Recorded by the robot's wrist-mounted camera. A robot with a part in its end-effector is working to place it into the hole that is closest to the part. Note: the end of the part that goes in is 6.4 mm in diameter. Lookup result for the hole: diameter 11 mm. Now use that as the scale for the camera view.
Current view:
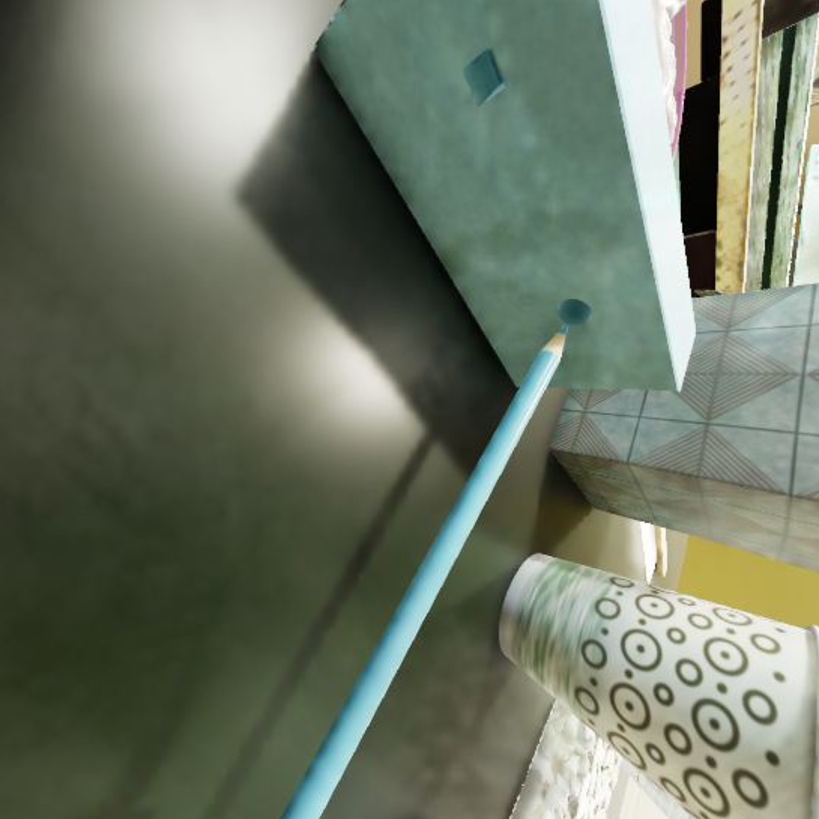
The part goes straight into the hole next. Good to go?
No. Tilt the part's back end 2 degrees right and 5 degrees closer to the camera, pivoting on its leading end. Then push it straight in.
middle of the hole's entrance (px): [574, 312]
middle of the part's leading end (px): [566, 324]
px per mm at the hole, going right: 3.1
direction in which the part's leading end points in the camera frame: [0.52, -0.80, 0.30]
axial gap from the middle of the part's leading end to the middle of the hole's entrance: 6 mm
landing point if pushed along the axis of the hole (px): [572, 312]
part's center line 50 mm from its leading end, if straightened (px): [506, 450]
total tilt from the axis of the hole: 5 degrees
